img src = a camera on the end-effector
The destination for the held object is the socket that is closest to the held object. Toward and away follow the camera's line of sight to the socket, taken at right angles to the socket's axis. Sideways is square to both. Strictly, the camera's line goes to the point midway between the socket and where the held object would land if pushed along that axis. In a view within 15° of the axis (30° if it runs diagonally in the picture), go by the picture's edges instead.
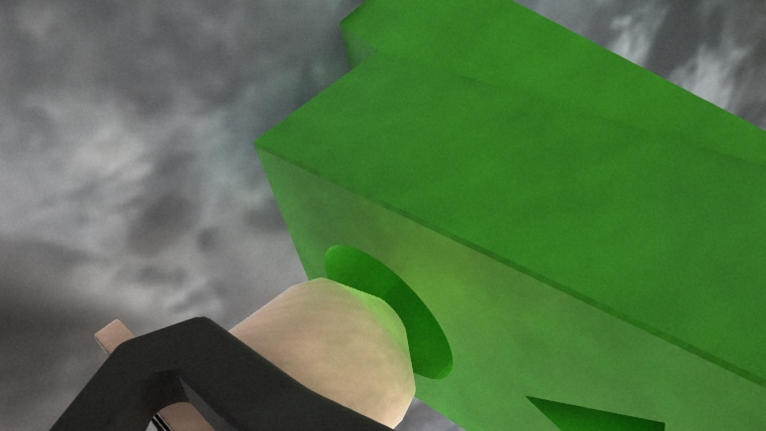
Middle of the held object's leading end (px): (388, 316)
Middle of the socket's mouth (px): (385, 313)
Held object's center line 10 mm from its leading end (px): (347, 351)
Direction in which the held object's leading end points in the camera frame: [0.73, -0.56, 0.40]
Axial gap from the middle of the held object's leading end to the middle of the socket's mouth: 1.6 mm
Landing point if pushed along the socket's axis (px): (394, 311)
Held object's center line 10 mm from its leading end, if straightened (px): (350, 353)

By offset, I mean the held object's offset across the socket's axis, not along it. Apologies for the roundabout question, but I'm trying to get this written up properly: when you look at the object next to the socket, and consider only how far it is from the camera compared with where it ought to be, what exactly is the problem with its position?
It's too close to the camera

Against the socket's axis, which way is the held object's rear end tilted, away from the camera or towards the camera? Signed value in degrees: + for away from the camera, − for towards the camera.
+3

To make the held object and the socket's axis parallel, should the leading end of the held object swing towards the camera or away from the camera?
Away
